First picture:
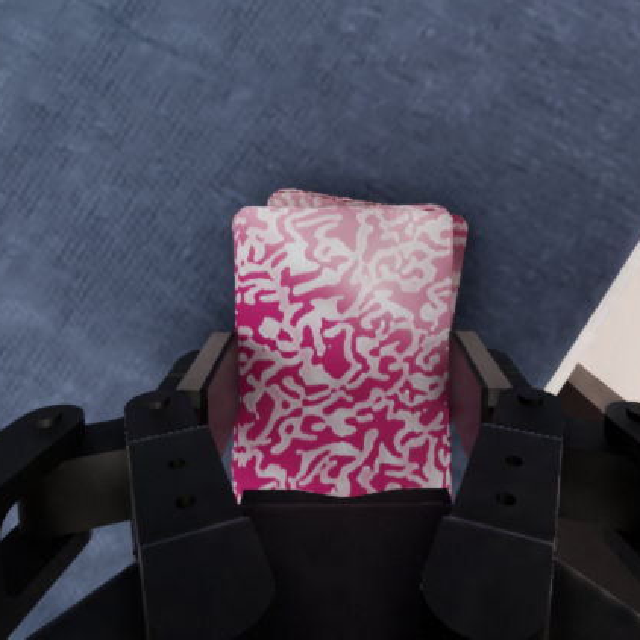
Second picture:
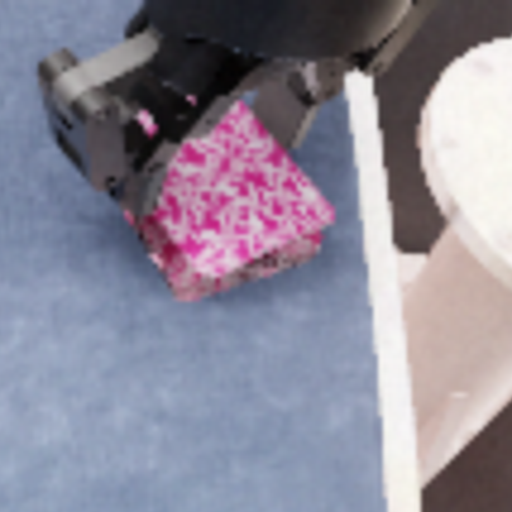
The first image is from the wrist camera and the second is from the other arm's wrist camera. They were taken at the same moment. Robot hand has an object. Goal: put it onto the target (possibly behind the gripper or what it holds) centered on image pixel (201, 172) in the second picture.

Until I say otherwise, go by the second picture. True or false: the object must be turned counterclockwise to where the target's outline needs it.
False
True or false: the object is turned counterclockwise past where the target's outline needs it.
True
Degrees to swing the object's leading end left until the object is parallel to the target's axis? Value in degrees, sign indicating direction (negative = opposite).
0
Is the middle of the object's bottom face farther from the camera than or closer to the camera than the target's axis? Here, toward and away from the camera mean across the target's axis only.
Closer
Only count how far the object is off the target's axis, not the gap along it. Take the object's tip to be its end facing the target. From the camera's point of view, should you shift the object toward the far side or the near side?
The far side
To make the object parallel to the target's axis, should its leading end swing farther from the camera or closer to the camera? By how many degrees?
0°
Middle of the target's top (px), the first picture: (347, 352)
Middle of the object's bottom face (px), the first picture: (346, 362)
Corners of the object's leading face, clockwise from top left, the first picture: (235, 208), (448, 202), (453, 509), (247, 516)
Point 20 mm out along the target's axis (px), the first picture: (349, 378)
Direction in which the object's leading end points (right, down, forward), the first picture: [-0.01, -0.06, 1.00]
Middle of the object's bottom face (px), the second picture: (203, 165)
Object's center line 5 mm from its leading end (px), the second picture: (205, 158)
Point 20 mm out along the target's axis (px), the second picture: (208, 144)
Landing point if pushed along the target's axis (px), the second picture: (201, 173)
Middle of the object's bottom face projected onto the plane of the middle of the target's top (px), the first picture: (346, 354)
